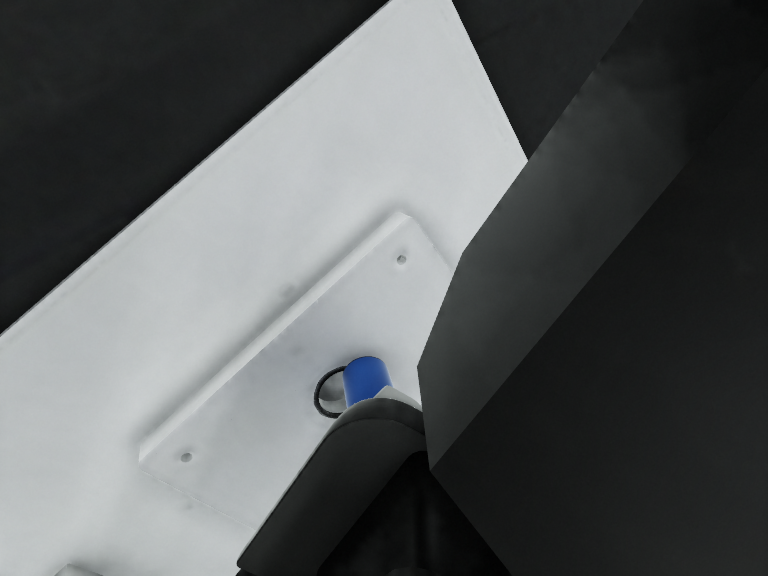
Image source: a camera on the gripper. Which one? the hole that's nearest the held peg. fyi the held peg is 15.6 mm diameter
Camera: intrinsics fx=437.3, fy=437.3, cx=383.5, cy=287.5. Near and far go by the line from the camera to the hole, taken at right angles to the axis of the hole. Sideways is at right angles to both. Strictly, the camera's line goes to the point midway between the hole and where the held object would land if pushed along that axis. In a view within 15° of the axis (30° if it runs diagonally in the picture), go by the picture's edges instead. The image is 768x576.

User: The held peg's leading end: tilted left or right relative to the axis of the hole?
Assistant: Right

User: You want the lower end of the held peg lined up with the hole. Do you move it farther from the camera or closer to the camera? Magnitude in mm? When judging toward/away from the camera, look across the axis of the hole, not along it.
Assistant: Farther, 3 mm

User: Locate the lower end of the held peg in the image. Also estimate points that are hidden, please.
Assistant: (365, 374)

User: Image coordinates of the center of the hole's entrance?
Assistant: (343, 392)

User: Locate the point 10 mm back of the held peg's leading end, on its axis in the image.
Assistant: (369, 394)

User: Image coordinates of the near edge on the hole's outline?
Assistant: (331, 375)

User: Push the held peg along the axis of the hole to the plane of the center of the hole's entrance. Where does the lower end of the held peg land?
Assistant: (362, 371)

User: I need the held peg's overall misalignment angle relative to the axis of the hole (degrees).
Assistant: 13.4°
